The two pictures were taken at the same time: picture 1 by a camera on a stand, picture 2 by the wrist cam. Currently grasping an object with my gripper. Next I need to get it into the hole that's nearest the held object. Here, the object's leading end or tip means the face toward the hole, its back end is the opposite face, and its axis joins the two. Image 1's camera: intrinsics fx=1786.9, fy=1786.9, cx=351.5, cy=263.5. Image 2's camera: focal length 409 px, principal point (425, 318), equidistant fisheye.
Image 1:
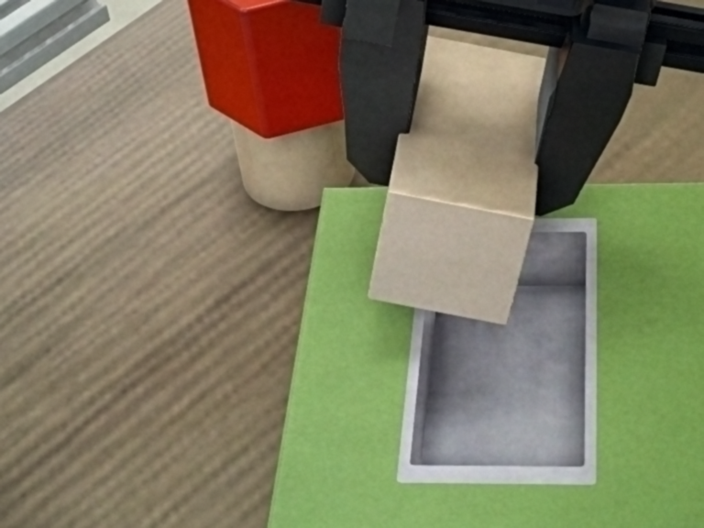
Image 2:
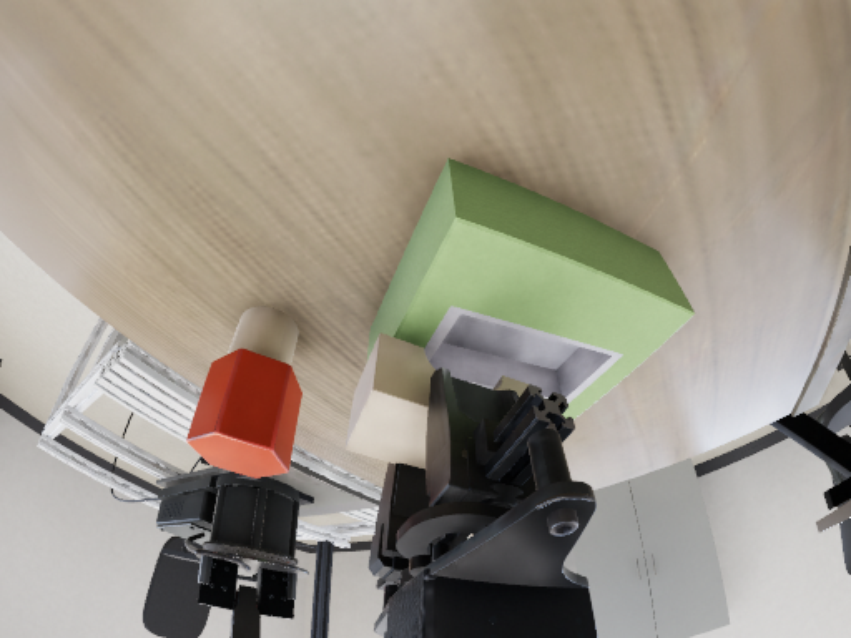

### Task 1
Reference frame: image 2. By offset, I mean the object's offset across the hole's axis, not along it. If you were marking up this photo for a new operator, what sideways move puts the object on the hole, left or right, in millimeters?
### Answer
Right, 29 mm
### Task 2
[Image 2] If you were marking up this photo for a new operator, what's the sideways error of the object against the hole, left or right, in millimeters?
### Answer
Left, 29 mm
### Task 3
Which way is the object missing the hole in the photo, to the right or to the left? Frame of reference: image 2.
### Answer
It's missing it to the left.
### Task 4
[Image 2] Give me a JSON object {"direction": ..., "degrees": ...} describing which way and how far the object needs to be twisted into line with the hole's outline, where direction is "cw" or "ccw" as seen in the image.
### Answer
{"direction": "ccw", "degrees": 2}
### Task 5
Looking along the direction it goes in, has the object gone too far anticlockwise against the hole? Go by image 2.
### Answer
No
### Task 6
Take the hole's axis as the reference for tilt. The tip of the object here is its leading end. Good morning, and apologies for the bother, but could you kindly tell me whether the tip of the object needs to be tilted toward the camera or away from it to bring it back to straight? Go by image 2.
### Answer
Toward
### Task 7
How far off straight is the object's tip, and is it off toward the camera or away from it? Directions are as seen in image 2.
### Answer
15°, away from the camera
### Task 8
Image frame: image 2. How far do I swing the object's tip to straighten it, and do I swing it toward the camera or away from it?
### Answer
15°, toward the camera
